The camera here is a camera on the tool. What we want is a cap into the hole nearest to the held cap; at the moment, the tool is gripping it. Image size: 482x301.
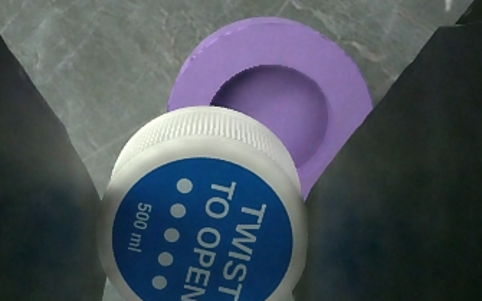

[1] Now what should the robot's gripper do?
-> Shift the cap 15 mm right and 4 mm down in the image. Then slide it straight in.
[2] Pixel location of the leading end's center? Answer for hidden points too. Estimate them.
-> (204, 197)
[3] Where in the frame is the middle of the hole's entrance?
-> (269, 128)
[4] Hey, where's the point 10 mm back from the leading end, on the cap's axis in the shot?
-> (203, 224)
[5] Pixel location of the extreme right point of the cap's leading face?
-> (300, 198)
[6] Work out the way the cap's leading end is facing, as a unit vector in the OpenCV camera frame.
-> [0.05, -0.25, 0.97]
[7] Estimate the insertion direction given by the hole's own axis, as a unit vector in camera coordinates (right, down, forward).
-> [0.05, -0.22, 0.97]
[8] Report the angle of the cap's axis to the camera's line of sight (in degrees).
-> 23
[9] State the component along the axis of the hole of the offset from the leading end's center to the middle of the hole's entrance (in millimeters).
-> 59
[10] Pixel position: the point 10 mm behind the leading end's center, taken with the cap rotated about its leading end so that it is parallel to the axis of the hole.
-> (202, 222)
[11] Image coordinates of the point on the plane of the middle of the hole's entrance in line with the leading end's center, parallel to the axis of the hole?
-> (211, 112)
